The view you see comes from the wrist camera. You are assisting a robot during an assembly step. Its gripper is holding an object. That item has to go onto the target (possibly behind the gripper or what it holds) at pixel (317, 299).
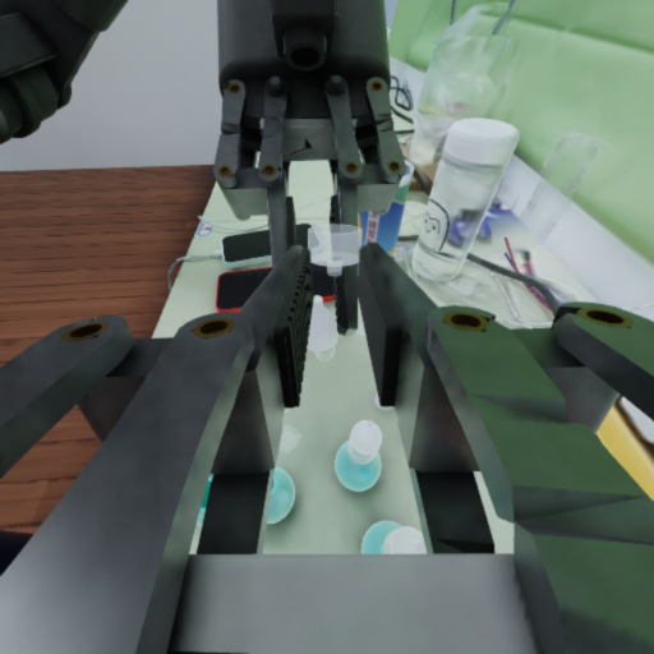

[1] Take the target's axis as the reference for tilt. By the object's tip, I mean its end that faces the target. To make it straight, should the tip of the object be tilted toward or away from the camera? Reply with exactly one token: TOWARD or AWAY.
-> AWAY

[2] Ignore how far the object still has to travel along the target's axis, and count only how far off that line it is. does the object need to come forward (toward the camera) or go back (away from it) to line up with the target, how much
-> back, 1.8 mm

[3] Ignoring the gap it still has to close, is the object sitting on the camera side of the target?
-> Yes
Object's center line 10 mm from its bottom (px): (334, 248)
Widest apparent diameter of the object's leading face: 14 px
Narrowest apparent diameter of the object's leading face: 5 px
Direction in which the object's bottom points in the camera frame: [0.00, 0.87, 0.49]
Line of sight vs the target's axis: 45°
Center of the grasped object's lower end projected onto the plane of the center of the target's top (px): (333, 301)
